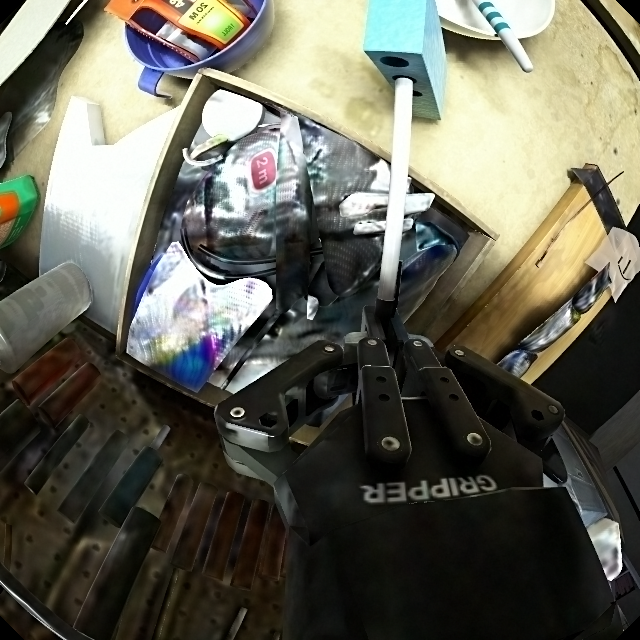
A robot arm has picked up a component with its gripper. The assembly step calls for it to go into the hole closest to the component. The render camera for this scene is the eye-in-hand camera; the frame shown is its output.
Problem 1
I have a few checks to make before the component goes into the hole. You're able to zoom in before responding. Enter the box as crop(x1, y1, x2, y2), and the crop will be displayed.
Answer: crop(370, 30, 470, 130)
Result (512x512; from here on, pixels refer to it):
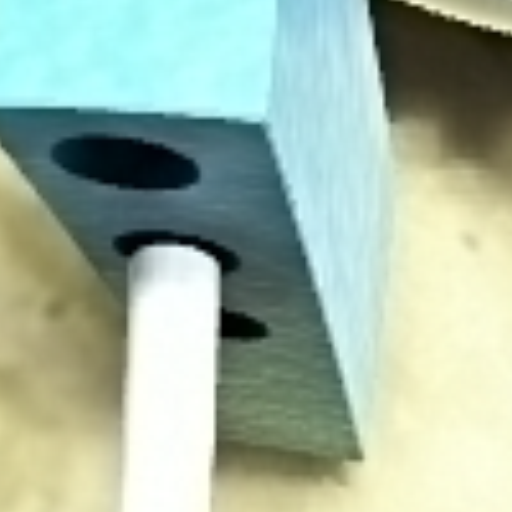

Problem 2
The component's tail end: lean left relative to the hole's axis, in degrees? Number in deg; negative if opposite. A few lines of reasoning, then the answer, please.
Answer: Leading end at [174, 259]
20 mm back along its center line: [167, 443]
If it were straight, that would be at [151, 446]
The difference has a component of 15.2 px right
At about 10.78 px/mm, that's 15.2 / 10.78 = 1.4 mm
Its tail end leans asin(1.4 / 20) = 4° that way, so its leading end points left
So: -4

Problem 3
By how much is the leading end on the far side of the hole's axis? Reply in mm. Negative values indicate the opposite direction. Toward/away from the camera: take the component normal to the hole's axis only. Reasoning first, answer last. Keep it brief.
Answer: Leading end at [174, 259], hole at [176, 253]
Gap along the axis ≈ 1.9 mm
Pushed straight in, it lands at [176, 242]
Its miss has a component of 10.9 px towards the camera
Scale that way ≈ 3.09 px/mm
Offset = 10.9 / 3.09 = 3.5 mm
So: -3.5

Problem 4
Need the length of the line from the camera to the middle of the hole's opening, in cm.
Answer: 16.5 cm

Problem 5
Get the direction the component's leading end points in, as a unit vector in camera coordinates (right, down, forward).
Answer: [0.06, -0.92, -0.39]
